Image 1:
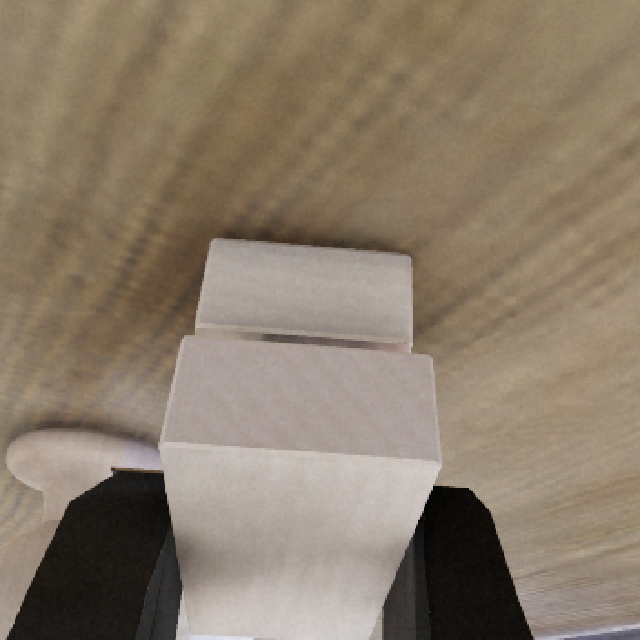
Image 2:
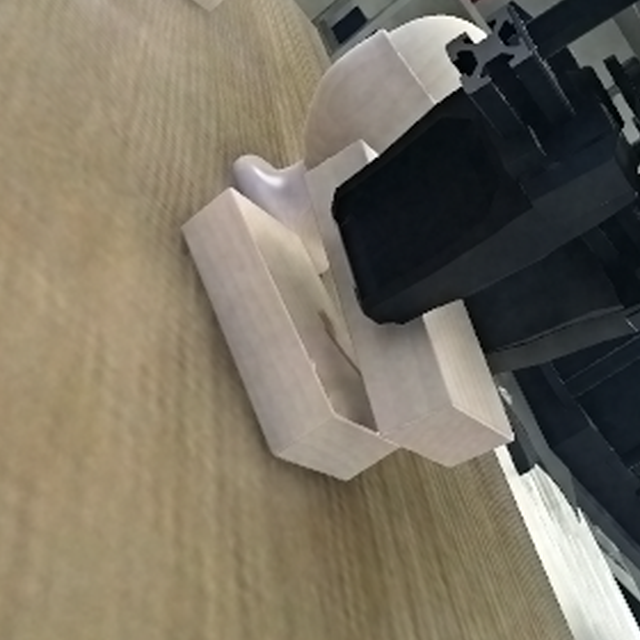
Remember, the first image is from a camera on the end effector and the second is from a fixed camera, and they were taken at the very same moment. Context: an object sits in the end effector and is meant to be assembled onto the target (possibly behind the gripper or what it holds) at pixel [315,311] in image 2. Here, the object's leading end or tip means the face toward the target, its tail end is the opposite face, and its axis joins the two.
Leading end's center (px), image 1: [294, 468]
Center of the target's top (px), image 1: [297, 426]
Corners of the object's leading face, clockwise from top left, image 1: [181, 332], [433, 352], [367, 555], [202, 545]
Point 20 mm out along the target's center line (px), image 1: [286, 552]
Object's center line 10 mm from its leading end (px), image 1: [290, 535]
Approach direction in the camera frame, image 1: [0.05, -0.82, 0.57]
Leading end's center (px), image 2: [372, 318]
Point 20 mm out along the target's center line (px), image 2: [391, 255]
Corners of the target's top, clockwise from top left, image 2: [228, 183], [300, 234], [406, 447], [335, 414]
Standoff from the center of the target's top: 0.0105 m
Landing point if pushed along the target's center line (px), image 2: [332, 347]
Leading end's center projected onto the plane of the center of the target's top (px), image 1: [300, 401]
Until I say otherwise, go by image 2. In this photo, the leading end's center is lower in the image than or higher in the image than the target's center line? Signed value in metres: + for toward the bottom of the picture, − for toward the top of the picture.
+0.0081
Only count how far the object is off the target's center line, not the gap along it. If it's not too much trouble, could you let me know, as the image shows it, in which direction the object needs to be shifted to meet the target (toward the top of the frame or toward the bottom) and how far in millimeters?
Toward the top of the frame, 8.1 mm
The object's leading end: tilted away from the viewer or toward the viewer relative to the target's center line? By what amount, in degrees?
6 degrees away
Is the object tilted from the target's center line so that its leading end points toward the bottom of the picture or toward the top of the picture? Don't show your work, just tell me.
Up
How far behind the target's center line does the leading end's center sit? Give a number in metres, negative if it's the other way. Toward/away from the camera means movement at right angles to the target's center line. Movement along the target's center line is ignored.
-0.0054
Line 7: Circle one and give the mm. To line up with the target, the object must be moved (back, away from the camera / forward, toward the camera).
Back, away from the camera, 5.4 mm
